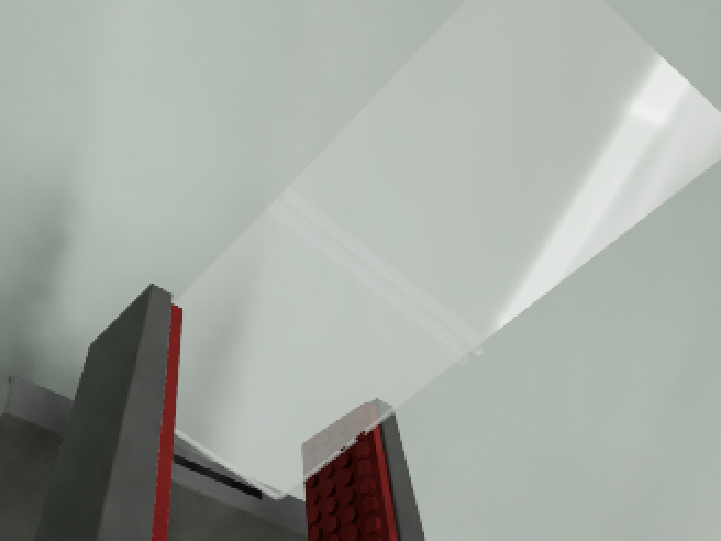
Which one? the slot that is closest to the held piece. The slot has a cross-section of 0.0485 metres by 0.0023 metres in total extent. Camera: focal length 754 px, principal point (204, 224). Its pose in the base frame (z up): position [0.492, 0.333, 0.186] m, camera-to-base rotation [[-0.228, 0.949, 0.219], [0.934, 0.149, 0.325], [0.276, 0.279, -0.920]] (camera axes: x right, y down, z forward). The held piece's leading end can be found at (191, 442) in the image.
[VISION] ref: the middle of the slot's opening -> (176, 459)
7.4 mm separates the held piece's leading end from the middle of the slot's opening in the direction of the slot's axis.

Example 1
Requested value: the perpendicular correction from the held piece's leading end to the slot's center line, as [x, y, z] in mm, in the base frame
[0.2, 1.4, -0.8]
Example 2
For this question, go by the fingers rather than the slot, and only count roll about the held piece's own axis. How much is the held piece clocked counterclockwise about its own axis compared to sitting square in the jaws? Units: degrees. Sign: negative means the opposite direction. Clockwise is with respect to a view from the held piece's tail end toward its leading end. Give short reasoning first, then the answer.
Across its leading end, its midline runs from (99, 381) to (278, 498)
Square in the fingers, that would run from (96, 398) to (277, 480)
So it's rolled about 12° clockwise
=> -12
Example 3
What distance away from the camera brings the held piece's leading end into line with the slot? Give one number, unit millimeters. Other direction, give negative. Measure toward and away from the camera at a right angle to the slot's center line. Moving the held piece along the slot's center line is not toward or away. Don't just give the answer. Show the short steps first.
Leading end at (191, 442), slot at (176, 459)
Gap along the axis ≈ 7.4 mm
Pushed straight in, it lands at (171, 460)
Its miss has a component of 4.7 px toward the camera
Scale that way ≈ 3.06 px/mm
Offset = 4.7 / 3.06 = 1.5 mm
=> +1.5
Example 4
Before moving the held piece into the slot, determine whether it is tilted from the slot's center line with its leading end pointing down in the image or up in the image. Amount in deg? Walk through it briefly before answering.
Leading end at (191, 442)
50 mm back along its center line: (355, 296)
If it were straight, that would be at (354, 295)
The difference has a component of 1.6 px down in the image
At about 5.59 px/mm, that's 1.6 / 5.59 = 0.3 mm
Its tail end leans asin(0.3 / 50) = 0° that way
=> 0°
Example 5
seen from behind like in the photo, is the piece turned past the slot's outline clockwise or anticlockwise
clockwise
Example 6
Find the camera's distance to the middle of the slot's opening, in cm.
17.2 cm
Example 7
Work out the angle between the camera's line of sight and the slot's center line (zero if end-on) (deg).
50°
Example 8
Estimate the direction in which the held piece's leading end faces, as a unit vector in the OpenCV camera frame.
[-0.61, 0.66, 0.44]
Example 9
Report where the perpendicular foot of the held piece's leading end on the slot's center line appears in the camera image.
(197, 441)
